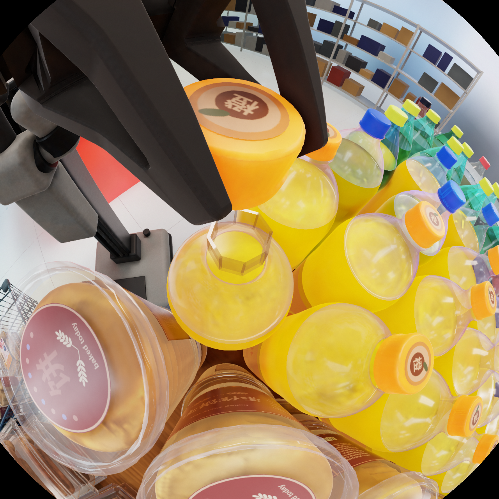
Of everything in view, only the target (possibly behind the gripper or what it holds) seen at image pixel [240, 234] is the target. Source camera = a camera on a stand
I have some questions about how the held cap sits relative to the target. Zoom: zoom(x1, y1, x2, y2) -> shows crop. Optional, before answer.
zoom(70, 70, 350, 350)
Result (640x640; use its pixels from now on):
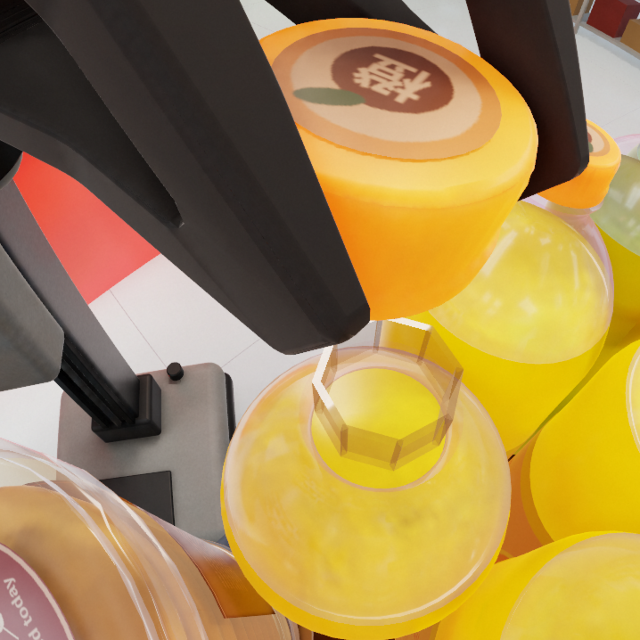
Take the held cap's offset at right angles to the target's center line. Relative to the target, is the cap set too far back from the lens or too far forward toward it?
Too far back from the lens, 2.6 mm.
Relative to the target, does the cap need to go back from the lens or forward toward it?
Forward toward the lens, 2.6 mm.
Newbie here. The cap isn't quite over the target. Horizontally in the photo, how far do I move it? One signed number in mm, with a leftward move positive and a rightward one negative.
-7.2 mm
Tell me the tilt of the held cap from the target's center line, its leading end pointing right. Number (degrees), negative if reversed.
-7
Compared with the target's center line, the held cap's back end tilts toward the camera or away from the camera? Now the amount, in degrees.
toward, 5°
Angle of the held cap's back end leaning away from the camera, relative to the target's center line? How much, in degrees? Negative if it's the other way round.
-5
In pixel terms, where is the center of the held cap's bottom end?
(358, 199)
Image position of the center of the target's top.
(389, 375)
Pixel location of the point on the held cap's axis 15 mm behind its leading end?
(385, 94)
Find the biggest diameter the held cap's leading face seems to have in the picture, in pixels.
276 px
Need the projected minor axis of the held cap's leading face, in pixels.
203 px
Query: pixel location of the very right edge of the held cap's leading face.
(491, 229)
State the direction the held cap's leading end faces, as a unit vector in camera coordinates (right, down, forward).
[-0.24, 0.31, 0.92]
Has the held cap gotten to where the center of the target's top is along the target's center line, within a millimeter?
no
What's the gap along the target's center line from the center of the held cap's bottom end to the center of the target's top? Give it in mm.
35.8 mm
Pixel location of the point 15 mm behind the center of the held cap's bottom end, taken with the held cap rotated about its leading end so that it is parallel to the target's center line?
(368, 84)
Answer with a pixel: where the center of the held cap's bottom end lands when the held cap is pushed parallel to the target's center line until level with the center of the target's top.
(349, 356)
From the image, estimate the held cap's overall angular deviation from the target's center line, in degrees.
8°
